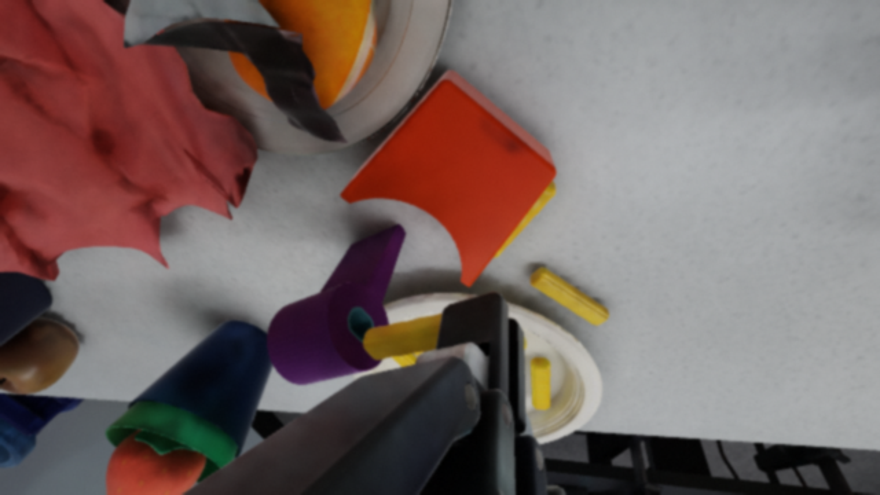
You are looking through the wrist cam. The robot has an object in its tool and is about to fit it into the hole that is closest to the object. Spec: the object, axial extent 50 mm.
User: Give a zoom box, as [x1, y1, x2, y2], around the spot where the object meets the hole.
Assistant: [250, 250, 440, 440]
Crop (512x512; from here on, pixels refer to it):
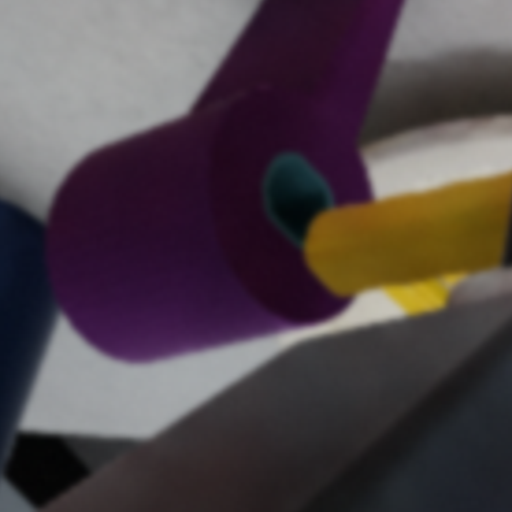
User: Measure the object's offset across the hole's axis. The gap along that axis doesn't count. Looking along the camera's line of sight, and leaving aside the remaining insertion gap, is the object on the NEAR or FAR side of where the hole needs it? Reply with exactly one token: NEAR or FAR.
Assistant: NEAR
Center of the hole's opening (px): x=299, y=201
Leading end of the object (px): x=325, y=255
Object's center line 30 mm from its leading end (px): x=500, y=220
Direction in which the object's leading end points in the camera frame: [-0.86, 0.27, 0.44]
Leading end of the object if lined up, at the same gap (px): x=357, y=183
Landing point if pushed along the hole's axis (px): x=264, y=271
